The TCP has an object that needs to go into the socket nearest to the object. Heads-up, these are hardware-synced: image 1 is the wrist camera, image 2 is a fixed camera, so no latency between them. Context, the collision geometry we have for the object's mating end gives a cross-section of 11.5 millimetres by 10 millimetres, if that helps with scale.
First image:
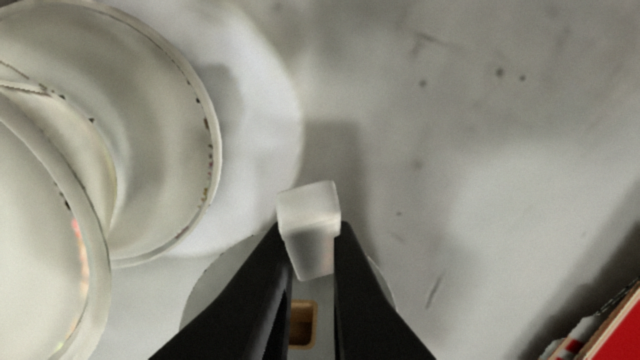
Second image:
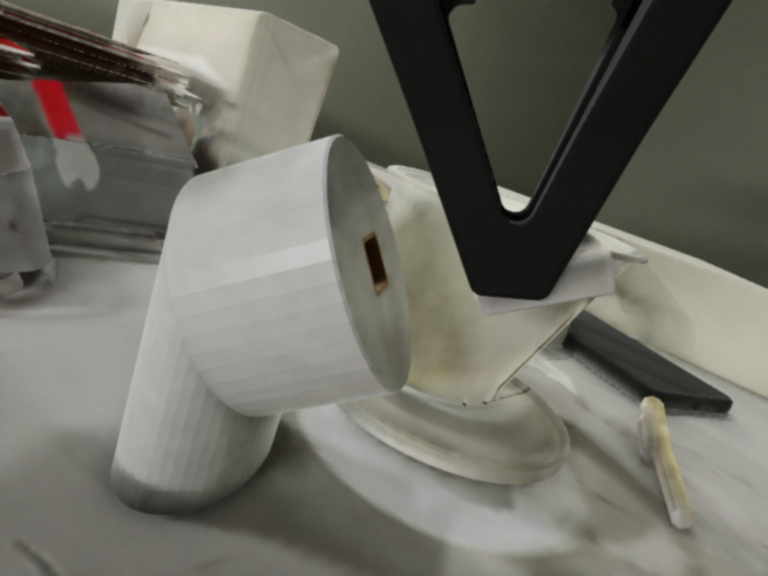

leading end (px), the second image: (471,287)

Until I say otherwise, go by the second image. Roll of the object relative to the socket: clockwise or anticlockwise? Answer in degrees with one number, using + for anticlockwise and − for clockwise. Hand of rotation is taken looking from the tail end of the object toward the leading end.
13
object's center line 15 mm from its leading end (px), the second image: (543,272)
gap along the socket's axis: 20.3 mm
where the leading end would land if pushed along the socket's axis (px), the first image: (318,293)
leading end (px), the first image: (314,262)
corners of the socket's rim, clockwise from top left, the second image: (363,242), (375,235), (387,281), (376,292)

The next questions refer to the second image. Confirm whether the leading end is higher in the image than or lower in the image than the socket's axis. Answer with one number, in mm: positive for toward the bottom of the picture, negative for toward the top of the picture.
9.8

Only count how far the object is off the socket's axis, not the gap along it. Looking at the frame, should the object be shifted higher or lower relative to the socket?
Higher

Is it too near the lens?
Yes

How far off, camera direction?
6.2 mm too close to the camera.
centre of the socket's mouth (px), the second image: (376,262)
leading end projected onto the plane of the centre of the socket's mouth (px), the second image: (379,307)
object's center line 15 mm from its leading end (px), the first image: (309,232)

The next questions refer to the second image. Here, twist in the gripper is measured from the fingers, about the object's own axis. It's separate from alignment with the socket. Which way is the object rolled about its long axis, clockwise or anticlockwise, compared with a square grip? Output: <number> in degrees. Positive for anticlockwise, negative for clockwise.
11
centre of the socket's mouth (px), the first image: (288,323)
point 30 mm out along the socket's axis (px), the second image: (507,232)
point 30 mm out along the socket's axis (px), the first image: (273,279)

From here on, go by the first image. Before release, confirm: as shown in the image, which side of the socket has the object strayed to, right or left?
Right
